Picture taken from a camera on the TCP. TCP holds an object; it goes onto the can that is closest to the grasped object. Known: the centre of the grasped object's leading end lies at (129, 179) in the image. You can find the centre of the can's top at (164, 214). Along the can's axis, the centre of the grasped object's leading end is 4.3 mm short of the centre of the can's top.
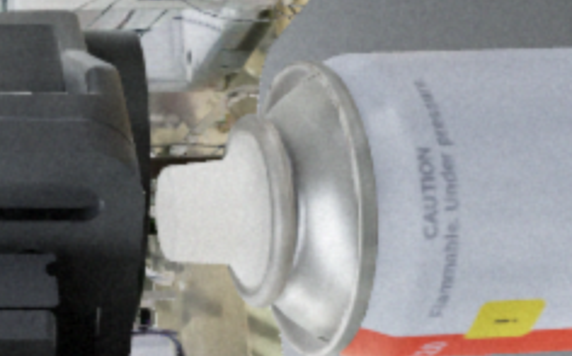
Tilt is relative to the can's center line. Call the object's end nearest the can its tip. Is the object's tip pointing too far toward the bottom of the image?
Yes

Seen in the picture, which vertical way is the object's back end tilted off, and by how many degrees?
Up, 3°

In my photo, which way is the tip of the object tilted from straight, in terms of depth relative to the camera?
Toward the camera

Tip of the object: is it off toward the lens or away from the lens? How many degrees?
Toward the lens, 3°

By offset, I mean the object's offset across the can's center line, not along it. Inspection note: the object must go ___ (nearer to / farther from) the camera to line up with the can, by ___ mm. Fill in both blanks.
Nearer to, 7.5 mm

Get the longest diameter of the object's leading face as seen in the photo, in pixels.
297 px

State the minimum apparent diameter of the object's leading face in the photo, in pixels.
37 px

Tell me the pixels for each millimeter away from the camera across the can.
1.3

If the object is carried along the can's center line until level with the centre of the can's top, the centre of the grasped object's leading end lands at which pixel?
(153, 178)
